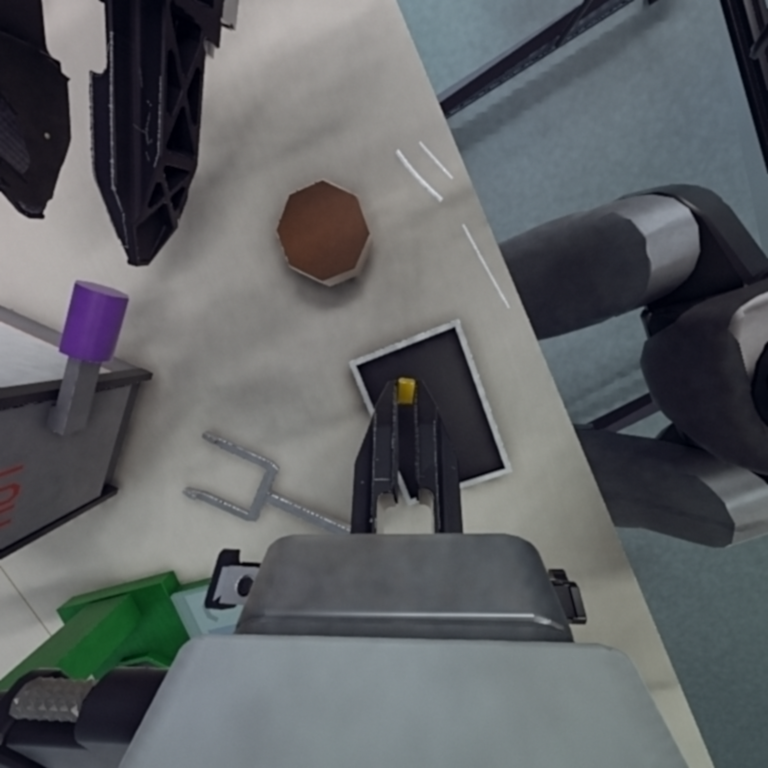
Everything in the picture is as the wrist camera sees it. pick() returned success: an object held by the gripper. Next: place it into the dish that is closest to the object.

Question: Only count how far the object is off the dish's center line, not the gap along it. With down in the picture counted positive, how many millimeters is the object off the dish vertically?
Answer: -20.0 mm

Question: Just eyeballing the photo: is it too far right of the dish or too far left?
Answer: It's too far left.

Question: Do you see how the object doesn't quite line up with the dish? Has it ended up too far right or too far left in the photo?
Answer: It's ended up too far left.

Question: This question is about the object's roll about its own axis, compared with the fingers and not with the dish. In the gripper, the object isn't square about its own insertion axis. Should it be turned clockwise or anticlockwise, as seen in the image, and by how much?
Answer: anticlockwise, 9°

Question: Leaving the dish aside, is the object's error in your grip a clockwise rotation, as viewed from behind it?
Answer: Yes
